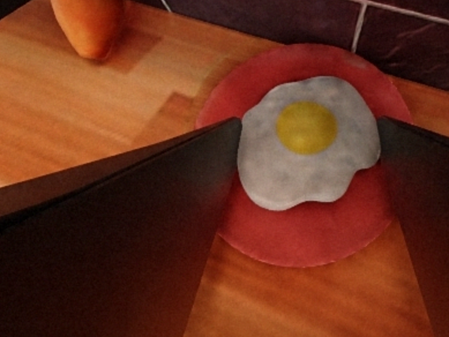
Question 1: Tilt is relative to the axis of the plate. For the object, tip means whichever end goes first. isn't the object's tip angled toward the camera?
yes

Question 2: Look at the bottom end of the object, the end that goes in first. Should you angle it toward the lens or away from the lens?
away

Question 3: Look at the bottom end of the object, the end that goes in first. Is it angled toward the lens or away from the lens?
toward

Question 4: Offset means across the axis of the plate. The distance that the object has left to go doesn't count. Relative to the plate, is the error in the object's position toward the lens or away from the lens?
Toward the lens

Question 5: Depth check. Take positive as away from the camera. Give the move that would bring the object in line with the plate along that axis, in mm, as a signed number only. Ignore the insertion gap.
+4.0
